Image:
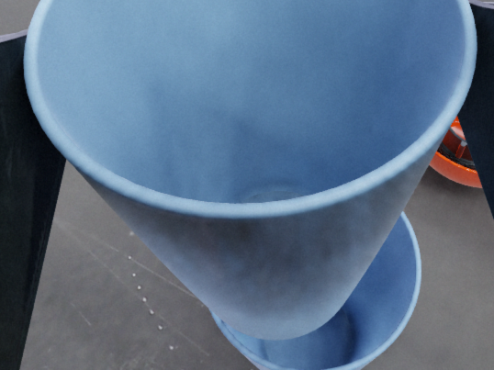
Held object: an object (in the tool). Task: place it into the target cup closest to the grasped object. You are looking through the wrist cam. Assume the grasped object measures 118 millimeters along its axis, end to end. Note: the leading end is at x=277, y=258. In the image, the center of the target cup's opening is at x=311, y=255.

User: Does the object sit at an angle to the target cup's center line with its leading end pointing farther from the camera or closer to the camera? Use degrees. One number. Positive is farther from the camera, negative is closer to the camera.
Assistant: 0

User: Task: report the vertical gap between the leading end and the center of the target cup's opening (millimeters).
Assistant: 19 mm

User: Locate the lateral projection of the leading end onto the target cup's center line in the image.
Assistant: x=312, y=235

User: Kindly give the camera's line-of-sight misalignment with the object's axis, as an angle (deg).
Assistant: 21 degrees

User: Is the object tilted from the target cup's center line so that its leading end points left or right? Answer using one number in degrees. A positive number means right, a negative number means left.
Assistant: 0

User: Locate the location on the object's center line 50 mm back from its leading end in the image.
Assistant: x=271, y=191

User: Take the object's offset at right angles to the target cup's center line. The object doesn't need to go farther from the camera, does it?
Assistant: Yes, it does.

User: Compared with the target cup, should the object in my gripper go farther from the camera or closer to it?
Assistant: It should go farther from the camera.

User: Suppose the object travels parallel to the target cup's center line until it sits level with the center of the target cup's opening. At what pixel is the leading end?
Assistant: x=279, y=277

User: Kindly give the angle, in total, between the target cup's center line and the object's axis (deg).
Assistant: 0 degrees
